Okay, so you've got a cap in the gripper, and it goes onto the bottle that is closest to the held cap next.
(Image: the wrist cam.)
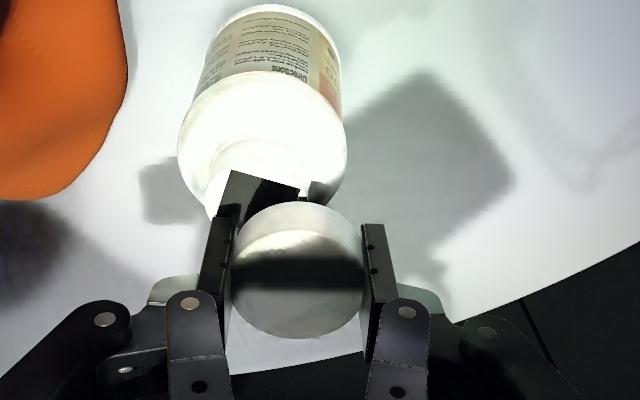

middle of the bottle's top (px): x=256, y=205
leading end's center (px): x=298, y=256
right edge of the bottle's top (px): x=308, y=209
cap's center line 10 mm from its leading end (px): x=297, y=277
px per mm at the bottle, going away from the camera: 2.6
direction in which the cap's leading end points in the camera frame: [-0.01, -0.52, 0.86]
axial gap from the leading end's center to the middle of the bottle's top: 7.0 mm
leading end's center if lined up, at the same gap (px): x=254, y=220
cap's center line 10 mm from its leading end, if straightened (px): x=297, y=280
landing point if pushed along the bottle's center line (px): x=299, y=241
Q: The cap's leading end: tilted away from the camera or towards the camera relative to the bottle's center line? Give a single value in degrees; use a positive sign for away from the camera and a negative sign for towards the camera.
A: 7
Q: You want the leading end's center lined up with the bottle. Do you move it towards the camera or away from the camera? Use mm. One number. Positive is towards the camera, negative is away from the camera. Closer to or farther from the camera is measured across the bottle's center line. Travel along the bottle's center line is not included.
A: 12.9
